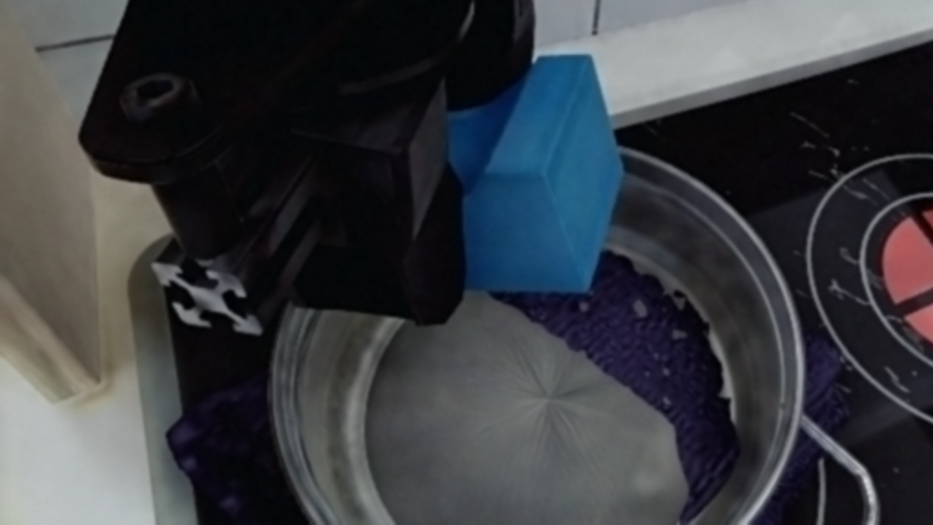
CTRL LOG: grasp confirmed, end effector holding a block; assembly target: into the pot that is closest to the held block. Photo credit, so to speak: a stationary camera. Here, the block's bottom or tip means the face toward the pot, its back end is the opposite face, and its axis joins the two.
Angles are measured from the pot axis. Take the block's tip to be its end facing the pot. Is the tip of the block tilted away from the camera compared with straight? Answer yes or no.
no
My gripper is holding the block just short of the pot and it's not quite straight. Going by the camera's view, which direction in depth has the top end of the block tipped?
Away from the camera
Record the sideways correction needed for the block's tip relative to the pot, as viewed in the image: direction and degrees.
Left, 16°
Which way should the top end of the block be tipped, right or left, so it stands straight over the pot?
It should be tipped right.
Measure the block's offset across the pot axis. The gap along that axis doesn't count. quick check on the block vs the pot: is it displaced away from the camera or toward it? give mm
away from the camera, 14.8 mm
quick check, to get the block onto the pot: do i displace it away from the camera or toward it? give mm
toward the camera, 14.8 mm
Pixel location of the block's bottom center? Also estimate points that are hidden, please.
(445, 227)
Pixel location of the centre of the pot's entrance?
(553, 333)
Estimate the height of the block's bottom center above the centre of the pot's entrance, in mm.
15.2 mm
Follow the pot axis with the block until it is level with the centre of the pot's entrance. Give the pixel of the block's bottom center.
(450, 271)
